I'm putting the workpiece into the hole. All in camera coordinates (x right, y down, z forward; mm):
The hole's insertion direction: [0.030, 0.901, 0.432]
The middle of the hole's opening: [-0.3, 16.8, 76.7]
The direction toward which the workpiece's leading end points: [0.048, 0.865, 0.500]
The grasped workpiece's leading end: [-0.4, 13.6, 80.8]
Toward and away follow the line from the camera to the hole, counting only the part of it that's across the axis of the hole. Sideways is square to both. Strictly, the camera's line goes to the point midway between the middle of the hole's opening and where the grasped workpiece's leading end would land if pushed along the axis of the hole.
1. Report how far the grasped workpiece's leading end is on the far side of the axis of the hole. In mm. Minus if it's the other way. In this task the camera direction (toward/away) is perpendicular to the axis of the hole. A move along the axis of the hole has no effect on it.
5.1
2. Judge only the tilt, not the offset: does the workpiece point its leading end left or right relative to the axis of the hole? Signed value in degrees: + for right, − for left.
1.2
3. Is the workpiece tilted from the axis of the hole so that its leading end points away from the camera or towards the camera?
away
